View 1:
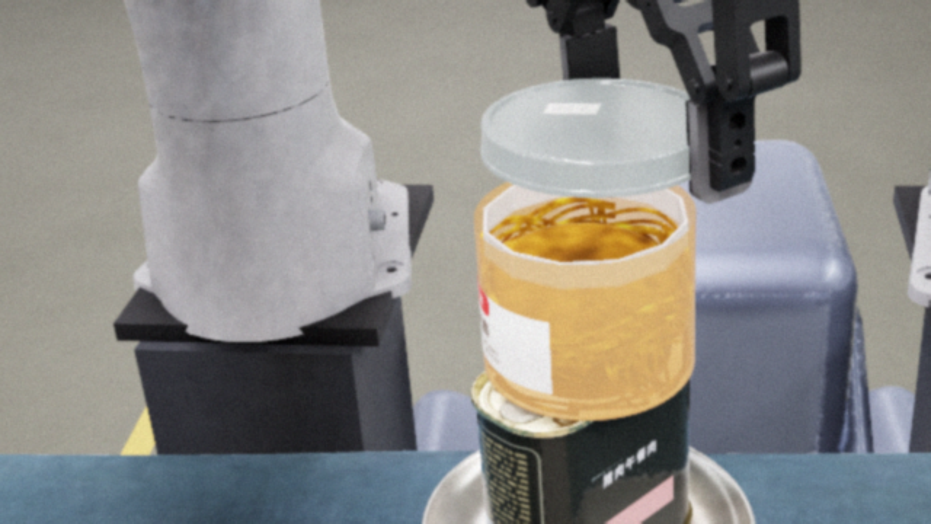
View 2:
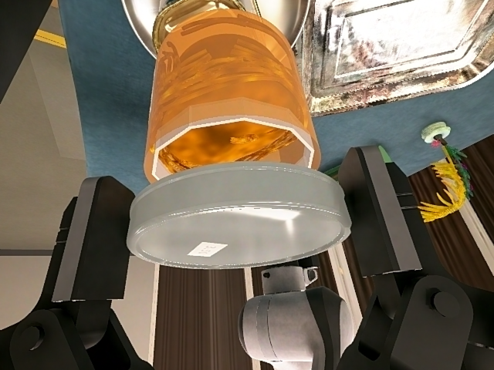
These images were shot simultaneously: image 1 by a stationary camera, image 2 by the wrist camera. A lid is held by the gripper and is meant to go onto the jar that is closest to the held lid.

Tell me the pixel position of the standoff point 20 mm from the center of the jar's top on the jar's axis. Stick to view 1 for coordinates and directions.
[582, 165]
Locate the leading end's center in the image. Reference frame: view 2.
[240, 218]
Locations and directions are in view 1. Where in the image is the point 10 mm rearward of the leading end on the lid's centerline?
[597, 124]
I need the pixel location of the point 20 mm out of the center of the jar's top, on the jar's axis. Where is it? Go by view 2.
[238, 211]
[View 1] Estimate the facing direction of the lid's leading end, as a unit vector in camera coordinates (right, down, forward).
[0.04, 0.89, 0.46]
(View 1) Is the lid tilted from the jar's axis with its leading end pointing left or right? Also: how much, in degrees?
left, 1°
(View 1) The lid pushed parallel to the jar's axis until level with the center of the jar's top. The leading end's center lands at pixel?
[598, 211]
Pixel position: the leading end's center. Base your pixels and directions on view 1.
[597, 149]
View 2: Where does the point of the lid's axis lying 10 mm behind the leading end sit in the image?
[241, 241]
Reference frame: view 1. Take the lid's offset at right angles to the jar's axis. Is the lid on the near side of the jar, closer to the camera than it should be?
No
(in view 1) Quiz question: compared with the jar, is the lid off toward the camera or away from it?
Away from it
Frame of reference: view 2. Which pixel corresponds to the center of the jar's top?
[234, 173]
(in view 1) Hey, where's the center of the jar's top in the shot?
[583, 214]
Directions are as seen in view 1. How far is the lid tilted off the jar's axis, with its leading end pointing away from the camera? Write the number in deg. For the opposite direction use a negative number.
-2
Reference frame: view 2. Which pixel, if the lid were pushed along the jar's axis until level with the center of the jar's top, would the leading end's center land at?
[235, 167]
